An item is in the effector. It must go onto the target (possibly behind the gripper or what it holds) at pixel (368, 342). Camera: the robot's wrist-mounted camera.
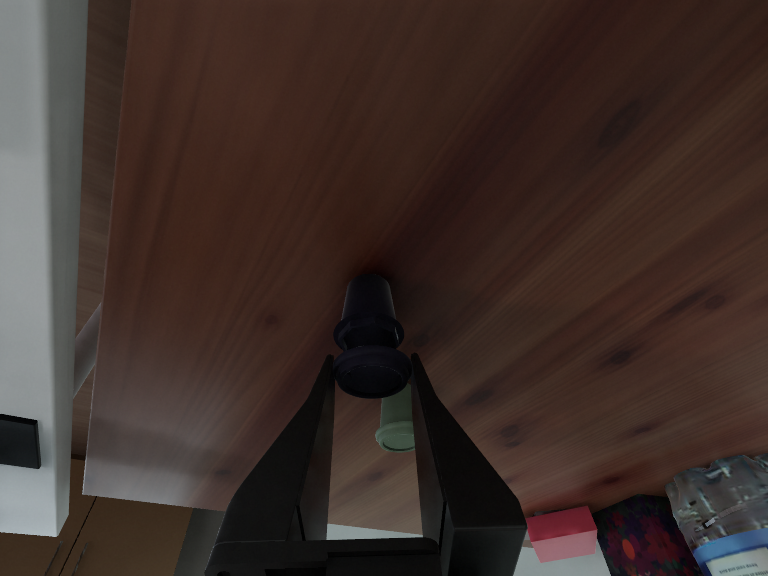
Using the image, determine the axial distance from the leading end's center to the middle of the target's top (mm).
18.3 mm
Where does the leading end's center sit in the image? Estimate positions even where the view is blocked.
(372, 368)
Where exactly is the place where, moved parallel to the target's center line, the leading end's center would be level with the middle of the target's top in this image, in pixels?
(372, 336)
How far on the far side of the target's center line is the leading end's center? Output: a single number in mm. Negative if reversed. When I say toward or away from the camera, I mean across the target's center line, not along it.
-5.1
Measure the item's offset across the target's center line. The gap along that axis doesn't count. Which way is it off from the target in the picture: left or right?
Right
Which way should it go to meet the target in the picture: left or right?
Left
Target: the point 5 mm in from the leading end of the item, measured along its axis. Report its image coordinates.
(372, 377)
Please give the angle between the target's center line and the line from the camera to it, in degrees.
52 degrees
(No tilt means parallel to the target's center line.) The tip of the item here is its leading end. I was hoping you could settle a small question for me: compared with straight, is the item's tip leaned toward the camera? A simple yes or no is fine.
Yes
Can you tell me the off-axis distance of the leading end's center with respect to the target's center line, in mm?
5.4 mm
